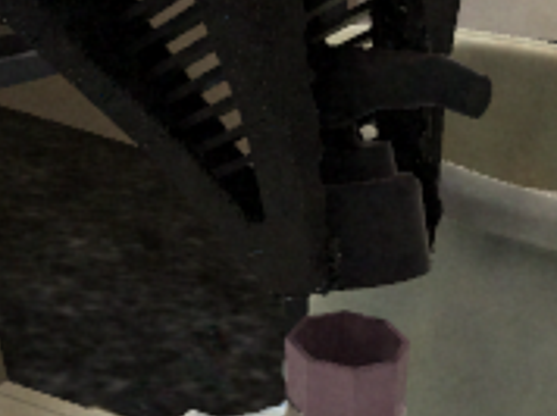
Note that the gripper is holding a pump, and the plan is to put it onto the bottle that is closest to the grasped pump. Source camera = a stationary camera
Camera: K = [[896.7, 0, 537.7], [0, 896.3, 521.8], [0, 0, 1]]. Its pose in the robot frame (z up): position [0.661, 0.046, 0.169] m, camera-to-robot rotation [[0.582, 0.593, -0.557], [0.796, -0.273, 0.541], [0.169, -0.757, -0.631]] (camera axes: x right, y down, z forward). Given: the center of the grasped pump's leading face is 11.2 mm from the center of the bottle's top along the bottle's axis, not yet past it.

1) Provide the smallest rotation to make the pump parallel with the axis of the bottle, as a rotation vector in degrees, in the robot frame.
[-4, 18, 0]

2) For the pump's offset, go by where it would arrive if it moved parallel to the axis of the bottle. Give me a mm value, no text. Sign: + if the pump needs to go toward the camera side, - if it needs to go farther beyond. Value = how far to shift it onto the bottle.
7.0

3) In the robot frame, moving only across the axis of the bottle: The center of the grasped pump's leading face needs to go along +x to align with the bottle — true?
Yes

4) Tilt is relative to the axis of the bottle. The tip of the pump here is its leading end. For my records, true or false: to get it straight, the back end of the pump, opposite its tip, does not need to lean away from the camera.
True

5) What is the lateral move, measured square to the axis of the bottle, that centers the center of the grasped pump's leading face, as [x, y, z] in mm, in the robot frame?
[5.6, -4.4, 0.0]

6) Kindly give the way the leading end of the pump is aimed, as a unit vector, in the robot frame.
[0.31, 0.06, -0.95]

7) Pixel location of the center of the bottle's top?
(349, 339)

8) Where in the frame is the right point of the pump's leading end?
(432, 267)

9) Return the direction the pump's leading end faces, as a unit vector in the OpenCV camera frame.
[0.07, 0.88, 0.46]

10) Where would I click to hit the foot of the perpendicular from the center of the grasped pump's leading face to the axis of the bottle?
(351, 290)

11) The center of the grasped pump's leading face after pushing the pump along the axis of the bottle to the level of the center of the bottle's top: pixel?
(355, 323)
